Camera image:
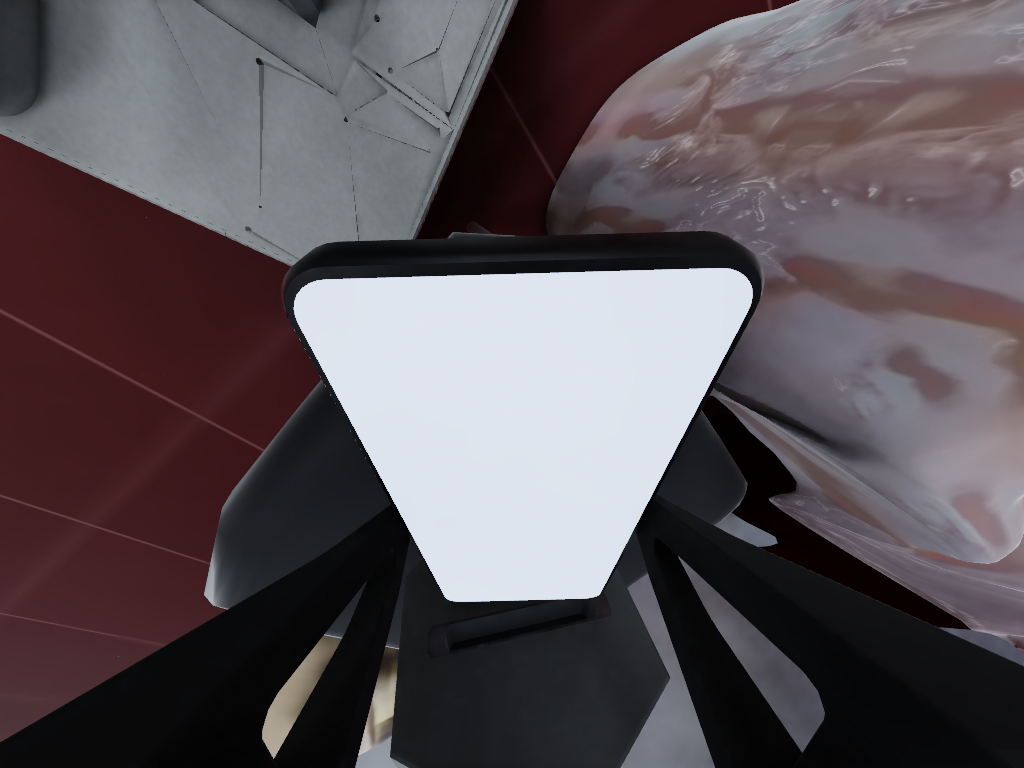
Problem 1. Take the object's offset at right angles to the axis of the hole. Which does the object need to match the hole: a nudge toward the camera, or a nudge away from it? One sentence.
It needs a nudge toward the camera.

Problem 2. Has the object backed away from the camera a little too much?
Yes

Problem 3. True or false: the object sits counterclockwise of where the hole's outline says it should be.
False.

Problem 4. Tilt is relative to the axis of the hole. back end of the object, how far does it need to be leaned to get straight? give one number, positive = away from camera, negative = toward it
+12.0°

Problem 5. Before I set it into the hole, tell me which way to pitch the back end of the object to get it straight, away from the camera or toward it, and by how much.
Away from the camera by 12.0°
